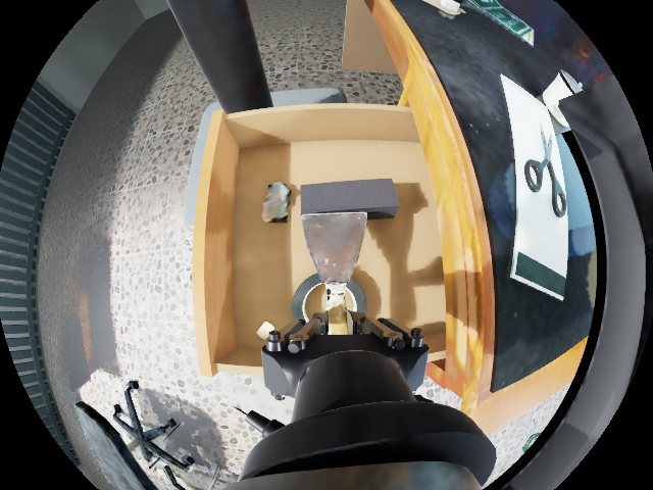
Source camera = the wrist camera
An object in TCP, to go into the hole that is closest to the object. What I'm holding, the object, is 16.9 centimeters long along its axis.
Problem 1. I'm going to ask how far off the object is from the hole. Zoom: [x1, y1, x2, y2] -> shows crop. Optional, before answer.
[230, 170, 420, 360]
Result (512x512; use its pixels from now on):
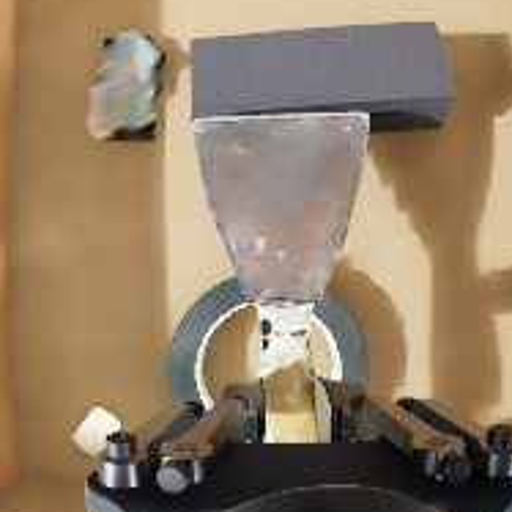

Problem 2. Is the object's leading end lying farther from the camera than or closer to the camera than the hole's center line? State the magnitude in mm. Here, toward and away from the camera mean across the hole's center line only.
Can't tell exactly from this view: probably between 32.0 mm closer and 21.0 mm closer. I'd look again from closer, or from another side.
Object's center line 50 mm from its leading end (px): (284, 233)
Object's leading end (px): (279, 114)
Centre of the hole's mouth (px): (318, 117)
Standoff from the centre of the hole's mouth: 10.9 mm

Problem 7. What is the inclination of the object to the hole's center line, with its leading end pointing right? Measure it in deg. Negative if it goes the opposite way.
3
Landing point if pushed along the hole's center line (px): (277, 92)

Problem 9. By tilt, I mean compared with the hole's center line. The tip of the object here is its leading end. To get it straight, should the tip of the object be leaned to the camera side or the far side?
Lean it 8° to the far side.

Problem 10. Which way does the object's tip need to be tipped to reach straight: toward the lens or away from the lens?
Away from the lens, by 8°.
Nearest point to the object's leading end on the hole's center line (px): (320, 138)
